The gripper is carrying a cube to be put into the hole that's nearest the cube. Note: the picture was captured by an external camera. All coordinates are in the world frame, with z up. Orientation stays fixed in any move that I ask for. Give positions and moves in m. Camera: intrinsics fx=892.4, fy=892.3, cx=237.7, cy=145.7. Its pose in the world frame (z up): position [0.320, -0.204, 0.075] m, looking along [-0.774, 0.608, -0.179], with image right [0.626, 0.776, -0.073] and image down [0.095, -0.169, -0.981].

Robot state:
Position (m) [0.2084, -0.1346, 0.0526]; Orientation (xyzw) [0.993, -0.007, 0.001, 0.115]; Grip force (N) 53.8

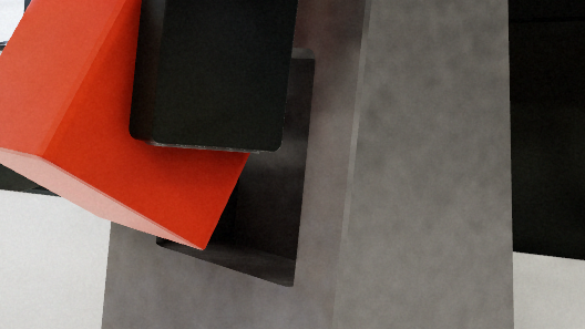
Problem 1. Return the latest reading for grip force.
53.8 N
